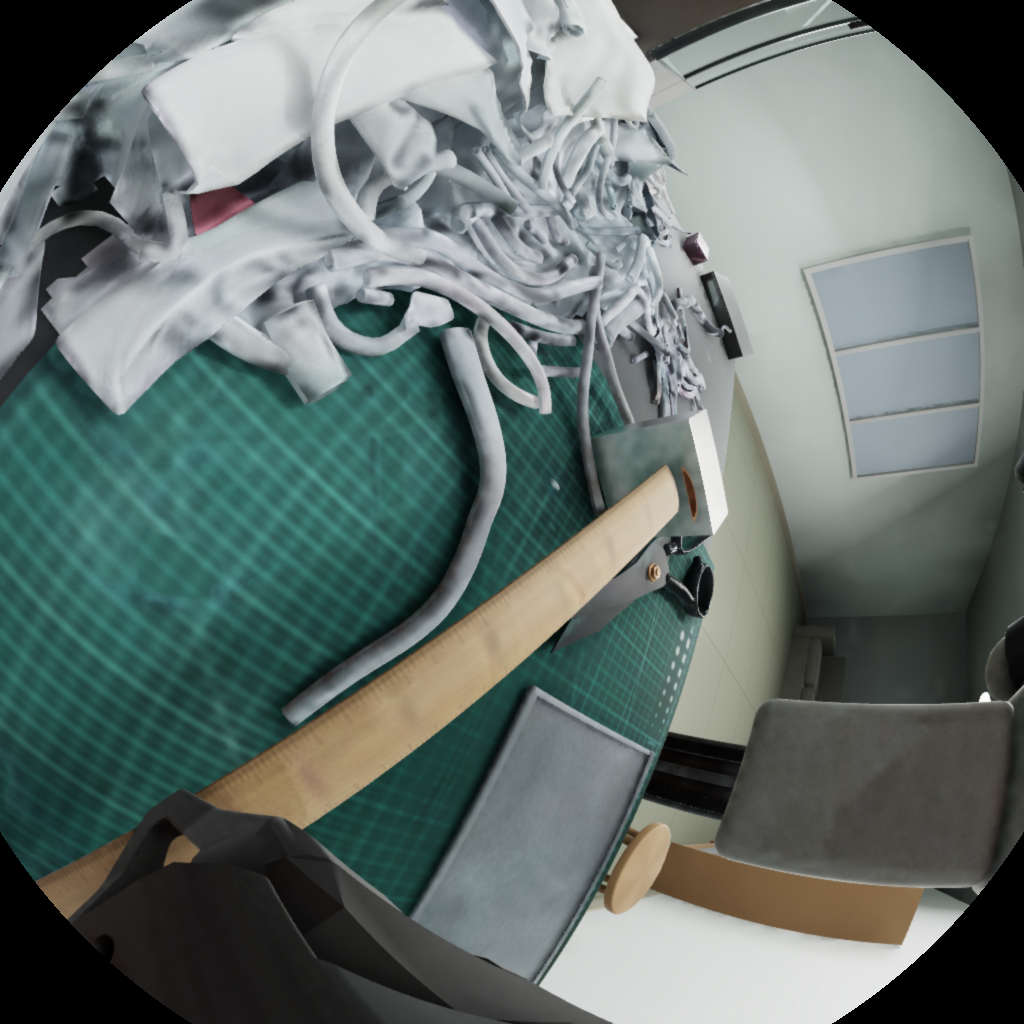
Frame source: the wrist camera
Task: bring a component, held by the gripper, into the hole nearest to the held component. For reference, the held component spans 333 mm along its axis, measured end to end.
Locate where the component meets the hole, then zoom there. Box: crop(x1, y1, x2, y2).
crop(530, 410, 730, 610)
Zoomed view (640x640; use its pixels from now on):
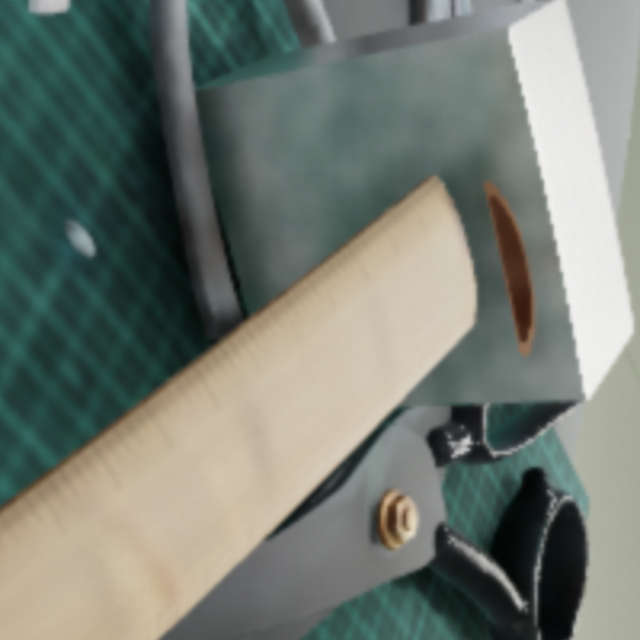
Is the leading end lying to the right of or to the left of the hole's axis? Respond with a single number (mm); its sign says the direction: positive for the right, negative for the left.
-5.5
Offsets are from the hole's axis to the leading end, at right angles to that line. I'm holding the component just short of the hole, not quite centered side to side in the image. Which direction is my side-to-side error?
Leftward.
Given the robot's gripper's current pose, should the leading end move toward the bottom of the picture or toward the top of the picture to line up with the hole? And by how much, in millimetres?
8.6 mm down
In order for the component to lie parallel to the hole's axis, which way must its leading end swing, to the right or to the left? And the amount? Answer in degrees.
2° left
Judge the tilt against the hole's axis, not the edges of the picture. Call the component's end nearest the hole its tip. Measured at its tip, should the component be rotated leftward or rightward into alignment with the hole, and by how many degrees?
Leftward, 2°
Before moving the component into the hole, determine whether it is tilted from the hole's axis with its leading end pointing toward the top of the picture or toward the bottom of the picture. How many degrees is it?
3° up
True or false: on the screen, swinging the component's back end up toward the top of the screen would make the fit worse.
False
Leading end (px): [459, 250]
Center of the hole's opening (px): [516, 269]
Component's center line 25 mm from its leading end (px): [393, 312]
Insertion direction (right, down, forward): [0.66, -0.37, 0.65]
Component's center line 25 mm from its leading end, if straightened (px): [399, 304]
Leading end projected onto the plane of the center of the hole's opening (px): [496, 216]
